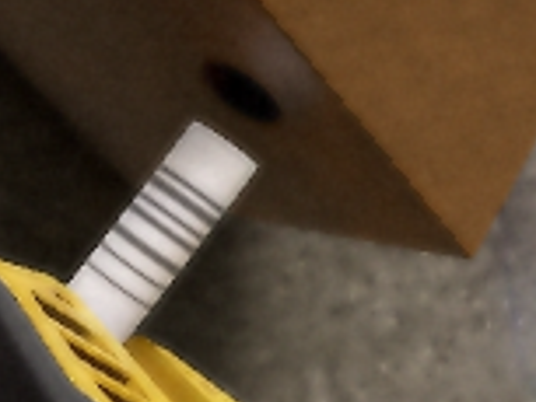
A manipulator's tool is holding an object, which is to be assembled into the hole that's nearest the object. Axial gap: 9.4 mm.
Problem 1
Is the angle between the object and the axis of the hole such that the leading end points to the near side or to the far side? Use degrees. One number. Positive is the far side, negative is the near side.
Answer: -15
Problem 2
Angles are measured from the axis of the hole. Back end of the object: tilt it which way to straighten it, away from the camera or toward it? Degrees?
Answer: Toward the camera, 15°
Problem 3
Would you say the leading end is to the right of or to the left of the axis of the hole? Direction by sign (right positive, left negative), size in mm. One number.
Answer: +2
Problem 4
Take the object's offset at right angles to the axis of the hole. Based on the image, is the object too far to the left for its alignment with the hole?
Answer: No
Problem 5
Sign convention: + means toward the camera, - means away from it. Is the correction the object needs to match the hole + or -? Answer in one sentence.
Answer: The correction is -.
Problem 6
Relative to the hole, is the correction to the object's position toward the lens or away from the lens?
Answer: Away from the lens
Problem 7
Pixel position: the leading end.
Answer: [225, 144]
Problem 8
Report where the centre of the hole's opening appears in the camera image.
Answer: [240, 92]
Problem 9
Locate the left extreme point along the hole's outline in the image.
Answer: [201, 65]
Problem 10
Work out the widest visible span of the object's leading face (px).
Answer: 79 px
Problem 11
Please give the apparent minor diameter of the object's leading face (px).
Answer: 7 px
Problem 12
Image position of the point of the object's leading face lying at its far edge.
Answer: [223, 146]
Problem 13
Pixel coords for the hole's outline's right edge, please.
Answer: [279, 120]
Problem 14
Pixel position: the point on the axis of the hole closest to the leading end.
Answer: [204, 143]
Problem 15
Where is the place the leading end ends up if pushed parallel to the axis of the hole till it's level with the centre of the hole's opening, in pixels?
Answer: [262, 92]
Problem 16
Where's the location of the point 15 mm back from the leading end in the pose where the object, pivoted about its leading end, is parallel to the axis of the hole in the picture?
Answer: [162, 230]
